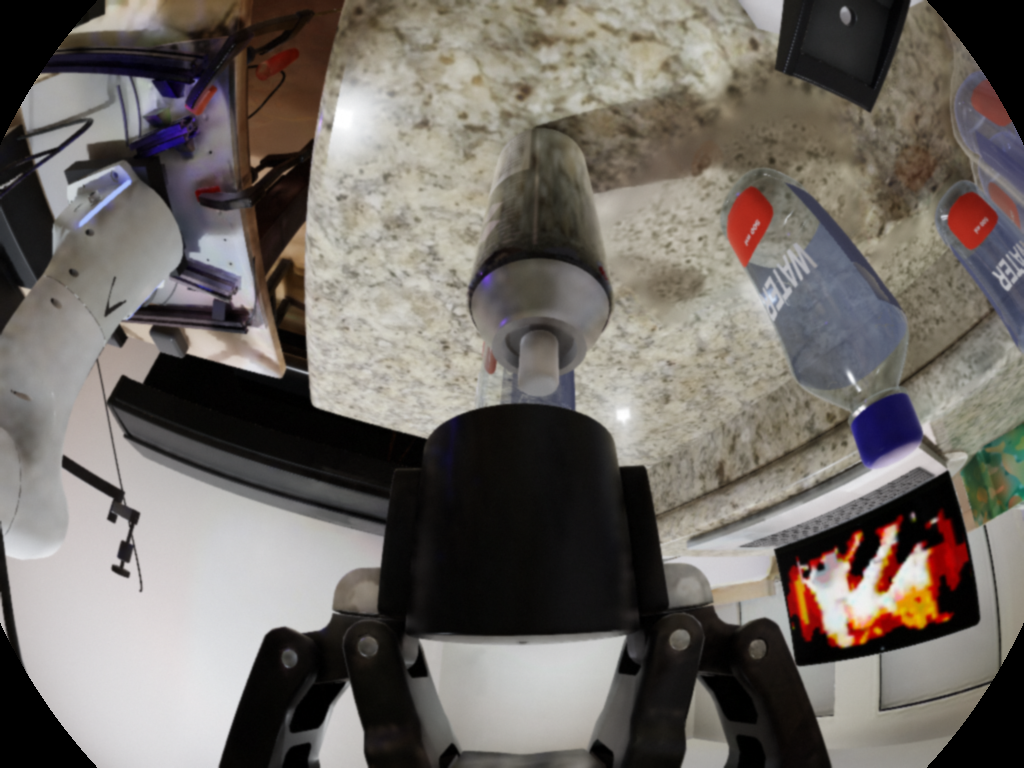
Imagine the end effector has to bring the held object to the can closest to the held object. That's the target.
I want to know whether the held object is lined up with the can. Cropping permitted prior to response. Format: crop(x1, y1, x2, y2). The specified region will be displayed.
crop(360, 310, 650, 600)
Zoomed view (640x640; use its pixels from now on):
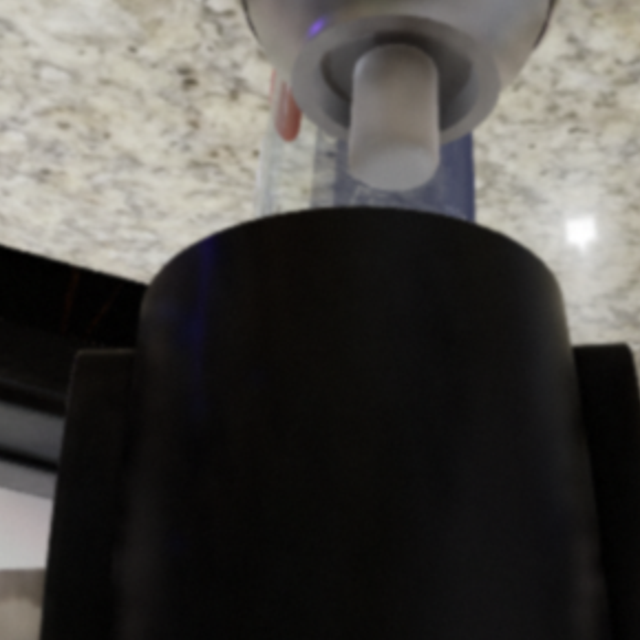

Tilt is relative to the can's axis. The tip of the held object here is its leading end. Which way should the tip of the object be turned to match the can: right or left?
Right

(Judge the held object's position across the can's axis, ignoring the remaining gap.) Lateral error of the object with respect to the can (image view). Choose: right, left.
Left

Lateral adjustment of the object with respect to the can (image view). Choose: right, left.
Right

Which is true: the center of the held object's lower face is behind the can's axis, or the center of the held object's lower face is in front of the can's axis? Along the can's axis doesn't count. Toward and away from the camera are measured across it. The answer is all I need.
behind

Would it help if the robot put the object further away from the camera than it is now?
No
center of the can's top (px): (393, 170)
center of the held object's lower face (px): (353, 332)
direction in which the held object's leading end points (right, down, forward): [-0.01, -0.76, 0.65]
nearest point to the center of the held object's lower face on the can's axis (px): (388, 323)
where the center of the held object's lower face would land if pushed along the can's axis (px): (361, 181)
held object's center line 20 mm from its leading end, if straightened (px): (343, 491)
